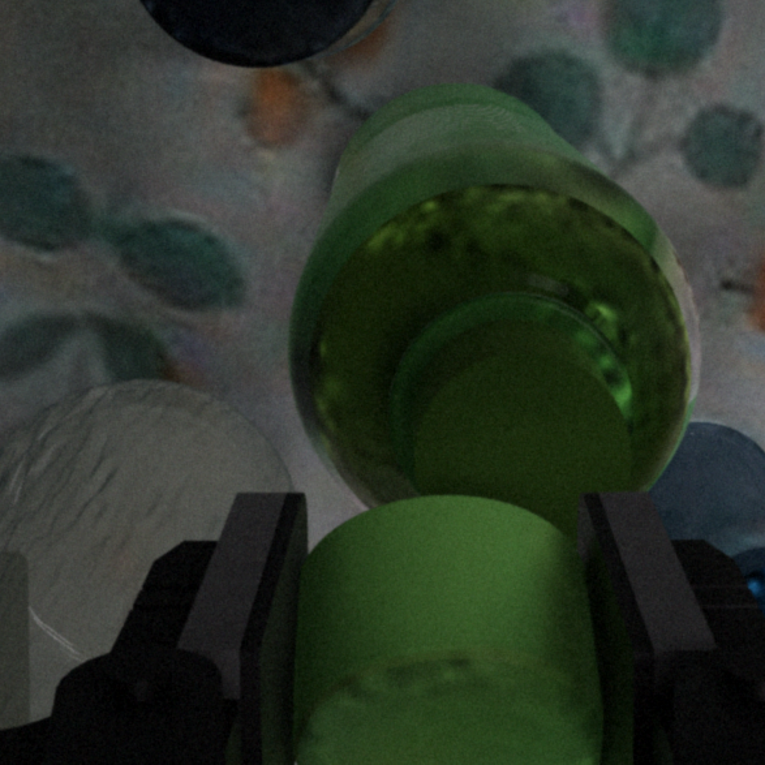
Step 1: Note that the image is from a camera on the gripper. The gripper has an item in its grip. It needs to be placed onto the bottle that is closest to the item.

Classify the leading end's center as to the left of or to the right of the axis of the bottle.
left
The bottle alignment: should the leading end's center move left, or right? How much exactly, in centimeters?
1.11 cm right
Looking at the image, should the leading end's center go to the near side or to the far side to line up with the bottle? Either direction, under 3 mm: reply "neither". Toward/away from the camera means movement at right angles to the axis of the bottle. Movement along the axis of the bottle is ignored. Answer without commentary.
neither
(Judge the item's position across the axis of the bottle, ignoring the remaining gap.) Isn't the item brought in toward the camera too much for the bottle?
No
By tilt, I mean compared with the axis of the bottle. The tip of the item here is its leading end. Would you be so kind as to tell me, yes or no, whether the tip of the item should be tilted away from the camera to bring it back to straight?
Yes
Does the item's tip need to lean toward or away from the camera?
It needs to lean away from the camera.
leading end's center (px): (441, 591)
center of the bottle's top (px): (522, 459)
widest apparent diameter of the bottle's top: 218 px
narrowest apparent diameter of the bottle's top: 210 px
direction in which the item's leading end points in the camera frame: [-0.03, -0.56, 0.83]
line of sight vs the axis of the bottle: 19°
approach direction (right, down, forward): [-0.01, -0.08, 1.00]
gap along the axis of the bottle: 2.90 cm
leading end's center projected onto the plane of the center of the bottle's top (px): (434, 491)
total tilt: 30°
